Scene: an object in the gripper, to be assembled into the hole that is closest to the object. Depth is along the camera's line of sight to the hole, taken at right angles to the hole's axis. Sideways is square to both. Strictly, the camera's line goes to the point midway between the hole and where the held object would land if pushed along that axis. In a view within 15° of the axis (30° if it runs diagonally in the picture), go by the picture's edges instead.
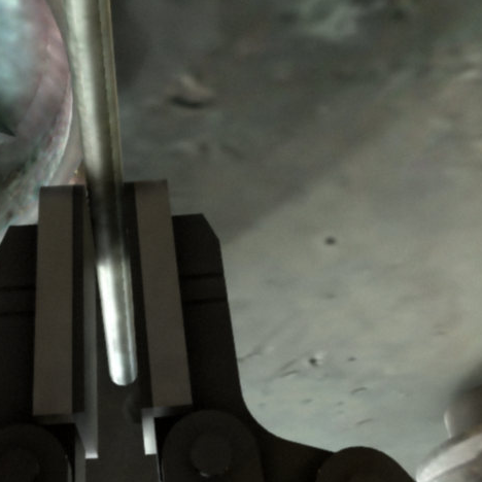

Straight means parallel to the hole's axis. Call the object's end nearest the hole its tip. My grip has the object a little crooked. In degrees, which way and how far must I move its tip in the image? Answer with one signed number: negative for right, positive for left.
-9°

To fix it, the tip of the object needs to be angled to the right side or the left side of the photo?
It needs to be angled to the right side.

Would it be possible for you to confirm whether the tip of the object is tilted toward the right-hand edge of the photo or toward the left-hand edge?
It is tilted toward the left-hand edge.

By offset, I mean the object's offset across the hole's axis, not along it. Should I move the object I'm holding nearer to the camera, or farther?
I should move it farther.

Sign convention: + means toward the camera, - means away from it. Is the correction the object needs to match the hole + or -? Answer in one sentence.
The correction is -.

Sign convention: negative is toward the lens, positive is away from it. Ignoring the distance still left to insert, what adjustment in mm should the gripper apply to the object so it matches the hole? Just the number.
2
